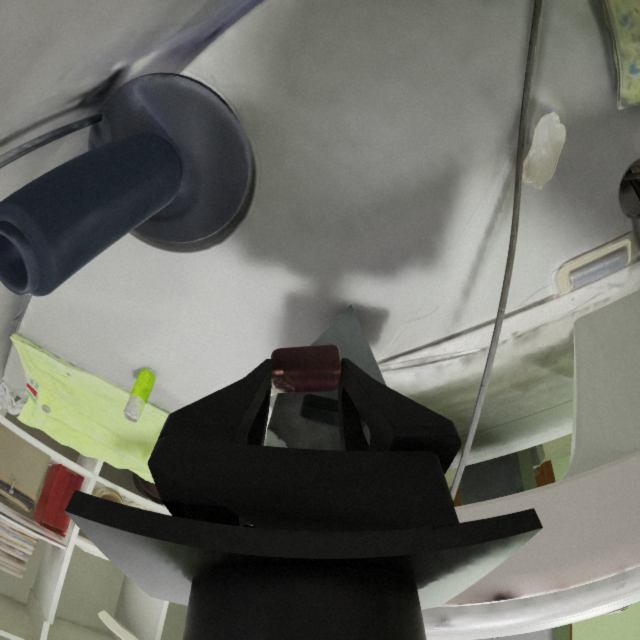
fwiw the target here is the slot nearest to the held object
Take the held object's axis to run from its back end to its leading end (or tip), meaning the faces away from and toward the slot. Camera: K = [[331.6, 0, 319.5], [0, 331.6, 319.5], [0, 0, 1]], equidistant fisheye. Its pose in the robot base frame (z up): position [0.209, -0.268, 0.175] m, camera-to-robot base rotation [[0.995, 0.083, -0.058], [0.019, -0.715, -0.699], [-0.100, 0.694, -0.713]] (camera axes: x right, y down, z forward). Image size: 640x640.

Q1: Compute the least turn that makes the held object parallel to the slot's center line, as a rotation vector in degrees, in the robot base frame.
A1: [-9, 1, -10]
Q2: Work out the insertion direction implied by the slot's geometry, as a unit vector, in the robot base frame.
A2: [-0.13, -0.99, 0.00]
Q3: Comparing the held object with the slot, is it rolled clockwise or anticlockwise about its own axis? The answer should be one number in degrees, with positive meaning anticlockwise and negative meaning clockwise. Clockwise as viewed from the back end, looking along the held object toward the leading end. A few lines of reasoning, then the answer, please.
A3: Across its leading end, its midline runs from (274,382) to (336,379)
Matched to the slot, that would run from (274,376) to (336,385)
So it's rolled about 13° anticlockwise
So: 13
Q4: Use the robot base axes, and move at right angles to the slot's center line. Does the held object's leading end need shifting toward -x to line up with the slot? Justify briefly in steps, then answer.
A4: Move to the right ≈ 18.4 mm, along [0.98, -0.13, 0.14]
Move further from the camera ≈ -4.3 mm, along [0.14, -0.02, -0.99]
x: 18.4 × 0.98 + -4.3 × 0.14 = 17.4 mm
So: No
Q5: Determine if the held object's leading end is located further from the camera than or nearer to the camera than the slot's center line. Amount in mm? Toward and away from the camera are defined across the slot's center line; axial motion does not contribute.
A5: 4.3 mm further
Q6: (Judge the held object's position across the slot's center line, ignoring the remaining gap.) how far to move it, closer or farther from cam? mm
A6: closer, 4.3 mm
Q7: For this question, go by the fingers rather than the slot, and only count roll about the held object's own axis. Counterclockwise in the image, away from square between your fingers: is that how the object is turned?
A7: Yes
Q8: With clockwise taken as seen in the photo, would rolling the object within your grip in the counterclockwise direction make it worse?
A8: Yes
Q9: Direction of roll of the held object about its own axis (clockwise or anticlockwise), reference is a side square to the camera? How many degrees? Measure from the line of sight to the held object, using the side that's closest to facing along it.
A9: 6 degrees clockwise
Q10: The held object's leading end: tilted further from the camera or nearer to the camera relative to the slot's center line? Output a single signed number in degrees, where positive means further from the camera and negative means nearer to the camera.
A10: 10
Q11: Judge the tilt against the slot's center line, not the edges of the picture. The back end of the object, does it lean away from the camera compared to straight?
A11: No
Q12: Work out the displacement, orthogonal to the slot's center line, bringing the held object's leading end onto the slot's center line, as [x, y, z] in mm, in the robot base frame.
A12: [17.5, -2.4, 6.9]
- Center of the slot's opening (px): (333,412)
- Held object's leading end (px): (305,381)
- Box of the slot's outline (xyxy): [298, 392, 366, 432]
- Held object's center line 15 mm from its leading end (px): (303,366)
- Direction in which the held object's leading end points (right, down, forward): [0.03, 0.60, 0.80]
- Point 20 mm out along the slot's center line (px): (341,392)
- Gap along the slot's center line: 14.1 mm
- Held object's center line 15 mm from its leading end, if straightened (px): (309,362)
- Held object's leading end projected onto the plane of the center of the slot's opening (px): (302,395)
